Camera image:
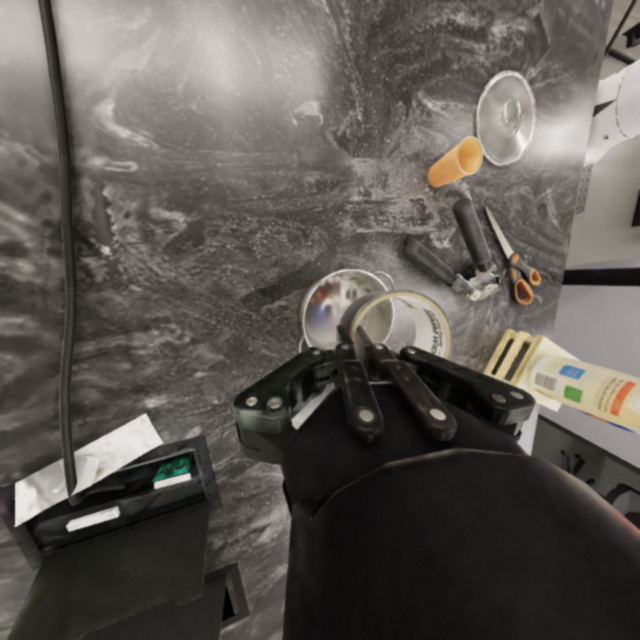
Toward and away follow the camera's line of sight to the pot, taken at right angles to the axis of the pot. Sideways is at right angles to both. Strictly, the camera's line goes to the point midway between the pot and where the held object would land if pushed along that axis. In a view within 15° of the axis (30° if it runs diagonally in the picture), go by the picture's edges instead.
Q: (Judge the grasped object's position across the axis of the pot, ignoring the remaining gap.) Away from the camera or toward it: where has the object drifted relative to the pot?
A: Away from it
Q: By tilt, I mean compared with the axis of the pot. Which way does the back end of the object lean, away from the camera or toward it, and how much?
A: Toward the camera, 14 degrees.
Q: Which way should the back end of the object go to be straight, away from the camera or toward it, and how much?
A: Away from the camera, 14 degrees.
